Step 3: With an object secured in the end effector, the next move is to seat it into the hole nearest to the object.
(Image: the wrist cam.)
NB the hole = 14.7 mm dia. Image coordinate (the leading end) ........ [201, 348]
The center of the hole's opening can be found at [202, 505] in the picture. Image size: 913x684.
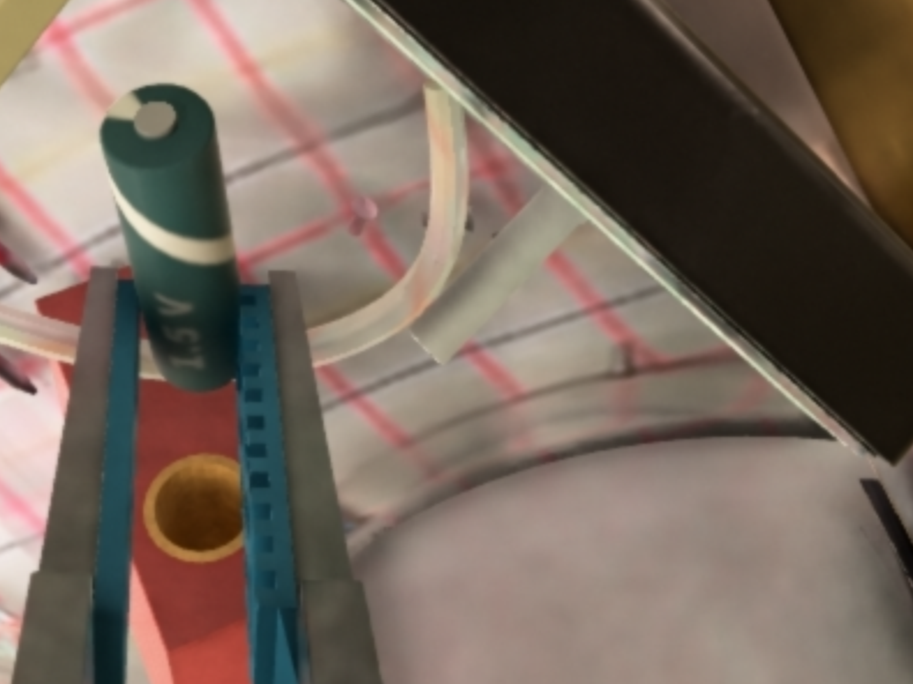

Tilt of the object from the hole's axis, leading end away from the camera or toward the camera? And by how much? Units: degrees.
away, 10°
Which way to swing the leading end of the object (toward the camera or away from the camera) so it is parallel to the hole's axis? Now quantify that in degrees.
toward, 10°
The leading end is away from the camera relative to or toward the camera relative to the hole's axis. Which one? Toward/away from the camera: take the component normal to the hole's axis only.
toward
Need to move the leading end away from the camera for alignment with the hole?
yes
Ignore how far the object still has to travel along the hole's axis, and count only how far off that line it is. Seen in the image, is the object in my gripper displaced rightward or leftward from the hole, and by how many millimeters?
Rightward, 3.8 mm
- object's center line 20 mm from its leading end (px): [184, 260]
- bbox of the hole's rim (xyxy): [154, 462, 251, 551]
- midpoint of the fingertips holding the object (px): [191, 324]
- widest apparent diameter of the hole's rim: 98 px
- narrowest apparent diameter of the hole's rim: 88 px
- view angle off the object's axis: 32°
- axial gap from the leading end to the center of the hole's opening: 3.56 cm
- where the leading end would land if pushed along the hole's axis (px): [230, 518]
